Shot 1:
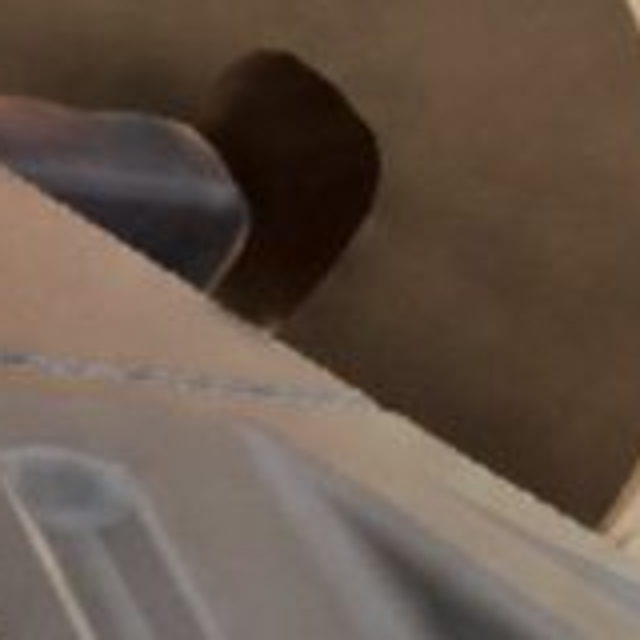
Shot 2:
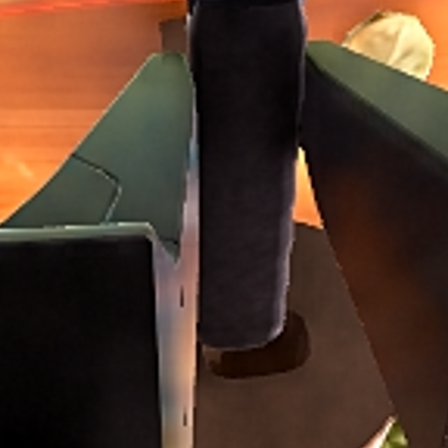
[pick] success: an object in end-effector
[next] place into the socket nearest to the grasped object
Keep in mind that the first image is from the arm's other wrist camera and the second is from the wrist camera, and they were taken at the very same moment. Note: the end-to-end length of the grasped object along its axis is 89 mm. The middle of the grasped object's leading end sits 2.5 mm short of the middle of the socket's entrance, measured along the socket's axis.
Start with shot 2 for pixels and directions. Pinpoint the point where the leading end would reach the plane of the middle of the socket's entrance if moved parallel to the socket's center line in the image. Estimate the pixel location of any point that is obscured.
(235,346)

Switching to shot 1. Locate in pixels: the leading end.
(193,251)

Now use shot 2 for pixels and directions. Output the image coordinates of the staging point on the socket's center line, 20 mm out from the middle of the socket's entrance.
(261,283)

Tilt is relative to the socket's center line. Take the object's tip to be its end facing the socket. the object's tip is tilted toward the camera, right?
yes

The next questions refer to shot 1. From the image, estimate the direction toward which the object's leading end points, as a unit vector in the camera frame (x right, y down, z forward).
[0.68, 0.18, 0.71]

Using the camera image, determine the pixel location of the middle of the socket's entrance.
(249,201)

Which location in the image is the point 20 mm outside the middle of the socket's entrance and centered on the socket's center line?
(36,258)

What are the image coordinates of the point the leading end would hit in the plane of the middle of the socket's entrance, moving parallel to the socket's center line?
(217,244)

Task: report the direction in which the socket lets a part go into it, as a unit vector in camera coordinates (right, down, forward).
[0.58, 0.00, 0.82]

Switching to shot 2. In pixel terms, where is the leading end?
(236,339)

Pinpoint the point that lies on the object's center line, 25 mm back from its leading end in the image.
(242,224)

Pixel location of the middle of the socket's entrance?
(256,343)

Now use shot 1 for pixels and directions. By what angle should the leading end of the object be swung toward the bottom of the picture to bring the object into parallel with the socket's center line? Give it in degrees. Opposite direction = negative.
-13

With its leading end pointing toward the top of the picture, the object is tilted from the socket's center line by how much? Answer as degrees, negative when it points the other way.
-13

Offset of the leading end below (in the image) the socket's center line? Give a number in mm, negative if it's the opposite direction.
1.8

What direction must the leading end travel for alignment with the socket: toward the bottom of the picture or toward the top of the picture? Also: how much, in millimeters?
1.8 mm up
